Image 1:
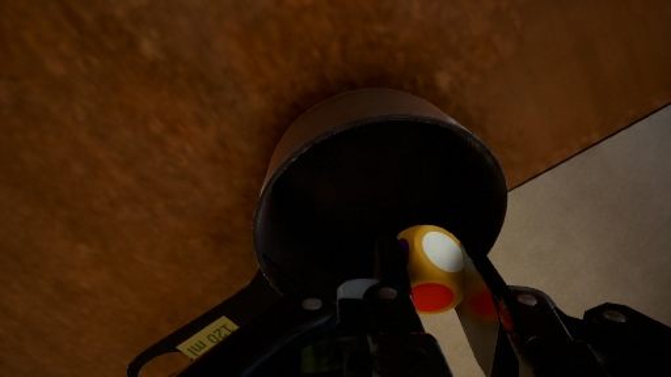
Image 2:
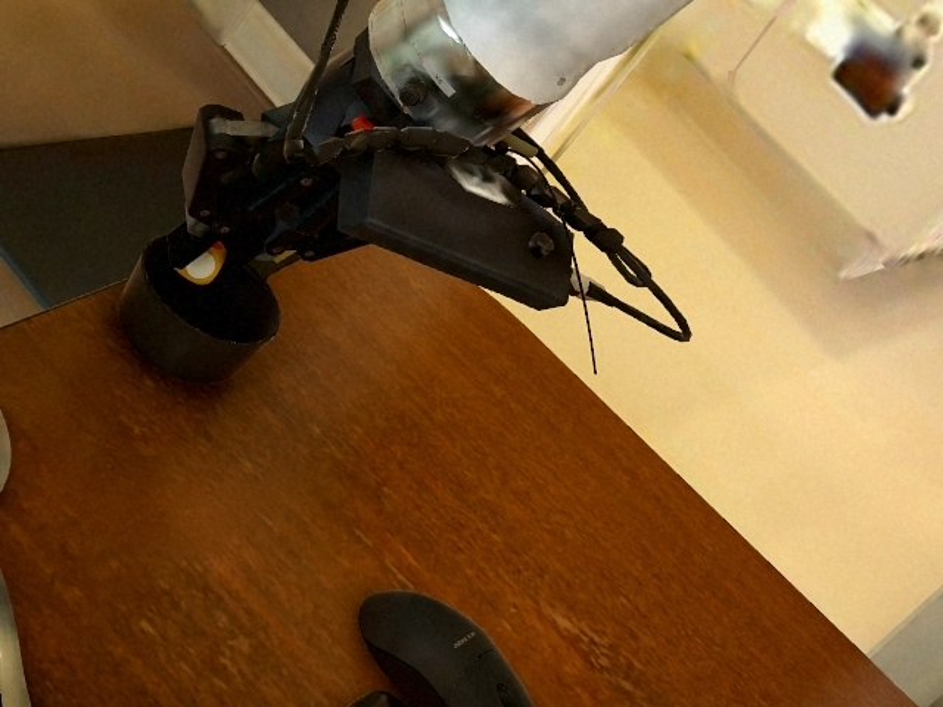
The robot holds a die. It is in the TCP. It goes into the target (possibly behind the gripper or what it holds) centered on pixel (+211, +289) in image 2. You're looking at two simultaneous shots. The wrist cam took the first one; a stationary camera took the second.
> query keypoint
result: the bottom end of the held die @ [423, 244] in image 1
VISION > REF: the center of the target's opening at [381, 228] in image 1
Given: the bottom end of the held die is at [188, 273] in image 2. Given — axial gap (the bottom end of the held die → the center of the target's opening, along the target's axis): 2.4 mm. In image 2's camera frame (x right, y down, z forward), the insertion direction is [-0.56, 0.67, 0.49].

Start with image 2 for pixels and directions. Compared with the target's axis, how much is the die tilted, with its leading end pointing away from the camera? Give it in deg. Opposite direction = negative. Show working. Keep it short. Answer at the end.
Leading end at [188, 273]
10 mm back along its center line: [198, 258]
If it were straight, that would be at [198, 260]
The difference has a component of 2.4 px further from the camera
At about 1.01 px/mm, that's 2.4 / 1.01 = 2.4 mm
Its tail end leans asin(2.4 / 10) = 14° that way, so its leading end points nearer to the camera
Answer: -14

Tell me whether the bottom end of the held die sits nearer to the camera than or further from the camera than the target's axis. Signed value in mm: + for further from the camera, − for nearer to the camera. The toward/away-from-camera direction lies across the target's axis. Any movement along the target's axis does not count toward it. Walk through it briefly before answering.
Image 2: leading end at [188, 273], target at [211, 289]
Image 1: leading end at [423, 244], target at [381, 228]
Let g be the gap along the axis, d the offset away from image 2's camera, and s the offset to the right in image 2
s ≈ -14.4 mm
In image 2 it looks -0.3 mm out along the axis: 0.85 g + 0.53 d = -0.3
In image 1 it looks 11.7 mm across the axis (right is positive): -0.83 d - 0.56 s = 11.7
Solving: g = 2.4 mm, d = -4.4 mm
Answer: -4.4

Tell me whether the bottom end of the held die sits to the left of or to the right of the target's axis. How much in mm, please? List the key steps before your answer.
Leading end at [188, 273], target at [211, 289]
Gap along the axis ≈ 2.4 mm
Pushed straight in, it lands at [186, 276]
Its miss has a component of 27.7 px to the left
Scale that way ≈ 1.92 px/mm
Offset = 27.7 / 1.92 = 14.4 mm
Answer: 14.4 mm left
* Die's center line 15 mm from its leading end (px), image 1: [427, 280]
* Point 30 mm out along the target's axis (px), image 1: [400, 290]
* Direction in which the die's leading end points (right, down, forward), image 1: [0.03, -0.69, 0.73]
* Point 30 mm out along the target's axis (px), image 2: [240, 249]
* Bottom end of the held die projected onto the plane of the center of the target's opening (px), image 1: [421, 240]
